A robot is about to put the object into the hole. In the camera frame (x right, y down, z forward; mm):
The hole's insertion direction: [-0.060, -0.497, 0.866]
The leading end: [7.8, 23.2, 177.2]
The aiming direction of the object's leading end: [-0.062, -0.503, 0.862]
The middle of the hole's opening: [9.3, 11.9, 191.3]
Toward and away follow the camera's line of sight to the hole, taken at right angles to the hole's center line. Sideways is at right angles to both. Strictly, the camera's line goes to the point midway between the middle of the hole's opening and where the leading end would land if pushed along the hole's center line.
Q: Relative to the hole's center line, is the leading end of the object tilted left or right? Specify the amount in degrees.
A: 0°
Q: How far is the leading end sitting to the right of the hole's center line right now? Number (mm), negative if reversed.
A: -3.0
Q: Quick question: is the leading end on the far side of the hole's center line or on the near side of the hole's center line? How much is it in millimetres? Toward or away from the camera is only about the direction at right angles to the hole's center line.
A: Far side, 2.3 mm
